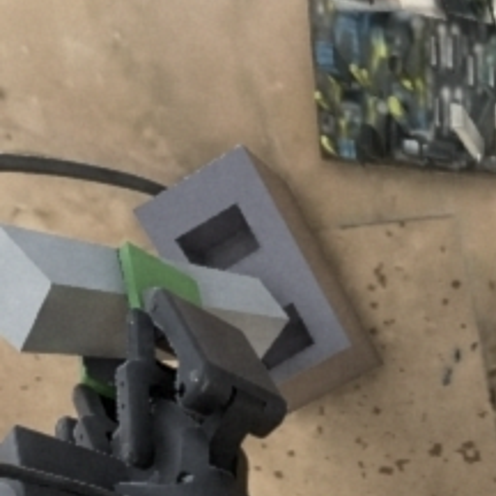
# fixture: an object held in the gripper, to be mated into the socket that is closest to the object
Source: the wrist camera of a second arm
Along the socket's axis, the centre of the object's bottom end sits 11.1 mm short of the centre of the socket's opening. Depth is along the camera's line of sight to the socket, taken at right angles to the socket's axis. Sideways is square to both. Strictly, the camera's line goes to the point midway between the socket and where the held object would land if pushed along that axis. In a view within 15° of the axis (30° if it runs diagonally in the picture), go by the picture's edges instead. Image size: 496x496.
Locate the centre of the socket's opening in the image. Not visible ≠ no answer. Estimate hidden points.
(274, 340)
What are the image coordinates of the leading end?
(256, 324)
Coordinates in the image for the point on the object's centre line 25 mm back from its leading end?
(214, 319)
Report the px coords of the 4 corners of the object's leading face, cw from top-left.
(258, 278), (291, 320), (254, 366), (221, 328)
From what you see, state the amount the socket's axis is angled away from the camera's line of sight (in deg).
39
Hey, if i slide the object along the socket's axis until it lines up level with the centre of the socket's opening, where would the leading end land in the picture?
(272, 332)
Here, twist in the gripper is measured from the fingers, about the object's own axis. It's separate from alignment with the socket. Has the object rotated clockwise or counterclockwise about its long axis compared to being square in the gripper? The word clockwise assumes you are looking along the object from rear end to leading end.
counterclockwise
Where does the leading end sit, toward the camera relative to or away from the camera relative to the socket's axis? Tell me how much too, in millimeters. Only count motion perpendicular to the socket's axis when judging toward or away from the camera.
2 mm away
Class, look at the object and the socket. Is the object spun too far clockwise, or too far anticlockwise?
anticlockwise
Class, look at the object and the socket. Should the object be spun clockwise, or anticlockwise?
clockwise
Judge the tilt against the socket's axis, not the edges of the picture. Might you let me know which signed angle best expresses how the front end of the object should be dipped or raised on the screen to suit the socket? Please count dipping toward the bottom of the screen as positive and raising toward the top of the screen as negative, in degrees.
+17°
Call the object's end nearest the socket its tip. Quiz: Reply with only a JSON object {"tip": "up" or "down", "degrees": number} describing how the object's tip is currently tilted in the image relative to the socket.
{"tip": "up", "degrees": 17}
